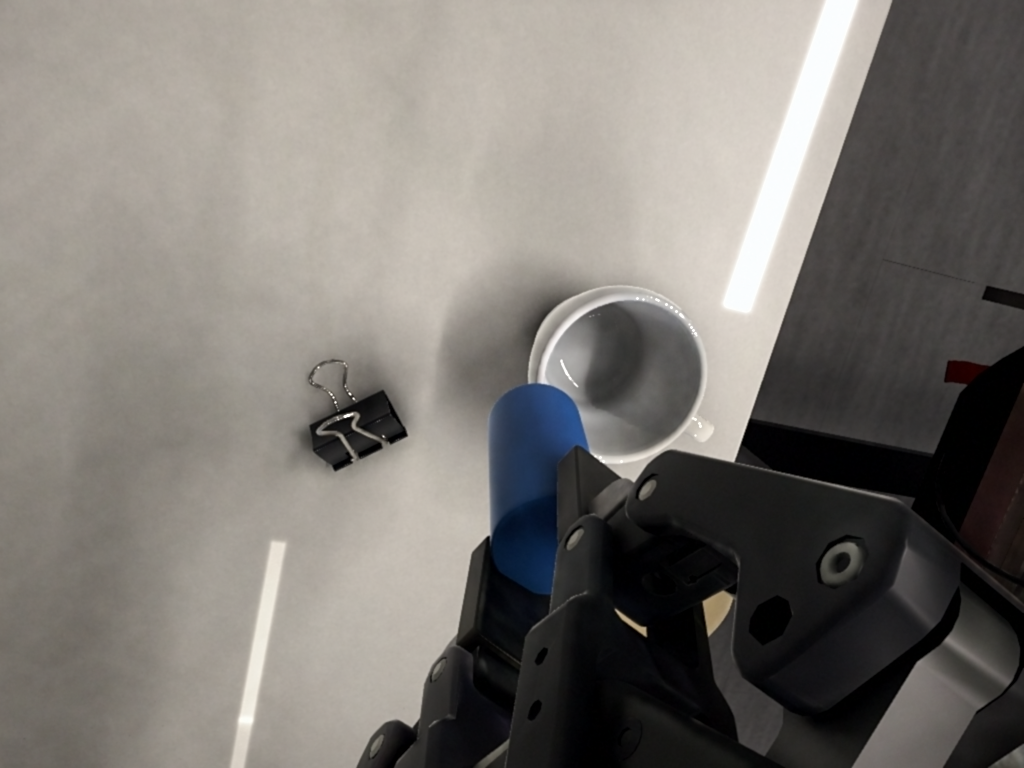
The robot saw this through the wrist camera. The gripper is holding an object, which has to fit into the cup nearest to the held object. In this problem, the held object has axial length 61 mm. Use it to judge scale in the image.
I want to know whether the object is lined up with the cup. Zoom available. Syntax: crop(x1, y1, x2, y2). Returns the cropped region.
crop(240, 198, 810, 768)
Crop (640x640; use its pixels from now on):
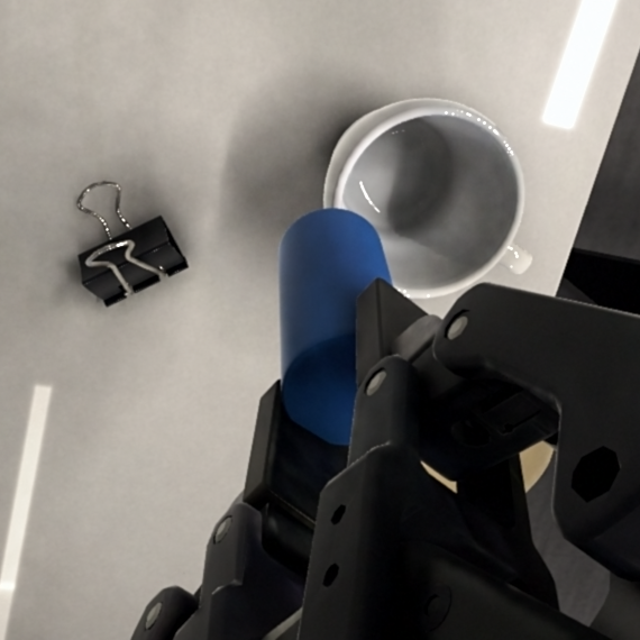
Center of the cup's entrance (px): (430, 206)
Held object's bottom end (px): (330, 254)
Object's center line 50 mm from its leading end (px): (346, 361)
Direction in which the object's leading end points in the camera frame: [-0.04, -0.43, 0.90]
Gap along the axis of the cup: 18.2 mm
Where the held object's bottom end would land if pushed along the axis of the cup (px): (318, 233)
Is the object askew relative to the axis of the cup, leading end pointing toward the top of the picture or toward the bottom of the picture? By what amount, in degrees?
Up, 8°
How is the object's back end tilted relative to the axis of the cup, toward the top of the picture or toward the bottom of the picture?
Down
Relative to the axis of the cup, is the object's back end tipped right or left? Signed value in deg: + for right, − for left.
-7
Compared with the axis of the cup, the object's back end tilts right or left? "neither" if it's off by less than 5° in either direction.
Left
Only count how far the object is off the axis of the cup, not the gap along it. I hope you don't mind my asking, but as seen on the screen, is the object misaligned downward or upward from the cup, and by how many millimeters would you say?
Downward, 6.7 mm
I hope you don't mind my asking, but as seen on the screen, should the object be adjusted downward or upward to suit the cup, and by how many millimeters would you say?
Upward, 6.7 mm
